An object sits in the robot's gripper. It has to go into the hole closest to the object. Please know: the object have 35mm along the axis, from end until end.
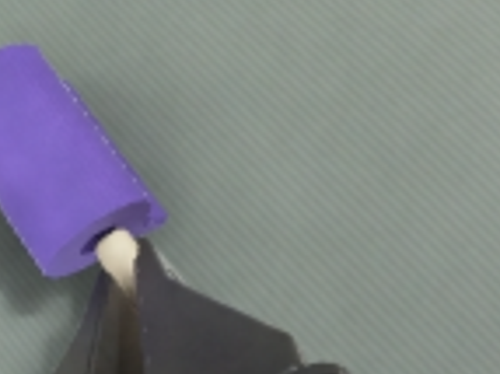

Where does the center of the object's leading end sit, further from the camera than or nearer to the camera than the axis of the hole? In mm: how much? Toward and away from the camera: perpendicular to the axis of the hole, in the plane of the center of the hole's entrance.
Hard to tell from this view: somewhere between 9.0 mm nearer and 3.0 mm further. A closer look or another angle would help.
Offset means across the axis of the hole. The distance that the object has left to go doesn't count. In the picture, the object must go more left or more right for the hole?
More left
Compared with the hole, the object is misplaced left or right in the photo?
Right
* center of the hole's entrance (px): (99, 240)
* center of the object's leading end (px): (108, 237)
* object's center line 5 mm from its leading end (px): (121, 256)
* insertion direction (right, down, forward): [-0.57, -0.70, 0.43]
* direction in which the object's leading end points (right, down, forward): [-0.56, -0.71, 0.43]
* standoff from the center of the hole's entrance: 0.6 mm
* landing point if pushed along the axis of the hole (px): (106, 235)
